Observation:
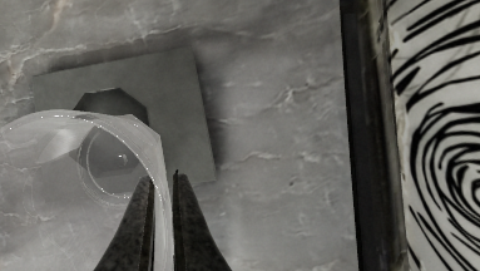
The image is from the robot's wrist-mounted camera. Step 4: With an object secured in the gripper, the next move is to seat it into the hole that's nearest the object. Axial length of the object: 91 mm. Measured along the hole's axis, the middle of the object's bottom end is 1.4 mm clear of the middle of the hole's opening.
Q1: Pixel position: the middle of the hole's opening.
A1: (107, 131)
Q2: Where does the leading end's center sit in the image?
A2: (121, 159)
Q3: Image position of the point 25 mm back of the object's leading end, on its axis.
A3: (111, 170)
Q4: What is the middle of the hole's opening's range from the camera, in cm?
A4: 18.5 cm
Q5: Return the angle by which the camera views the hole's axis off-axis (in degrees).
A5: 19.7
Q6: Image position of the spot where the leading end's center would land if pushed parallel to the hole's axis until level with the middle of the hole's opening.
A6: (121, 158)
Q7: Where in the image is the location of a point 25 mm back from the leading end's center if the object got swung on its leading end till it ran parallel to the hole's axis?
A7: (111, 170)
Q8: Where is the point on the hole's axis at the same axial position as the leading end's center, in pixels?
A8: (107, 132)
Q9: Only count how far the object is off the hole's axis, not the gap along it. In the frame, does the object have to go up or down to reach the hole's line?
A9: It has to go up in the frame.
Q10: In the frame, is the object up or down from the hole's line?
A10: It's down from the line in the frame.
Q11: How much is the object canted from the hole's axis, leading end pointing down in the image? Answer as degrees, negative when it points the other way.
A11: 0.2
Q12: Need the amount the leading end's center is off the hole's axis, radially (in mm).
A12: 22.3
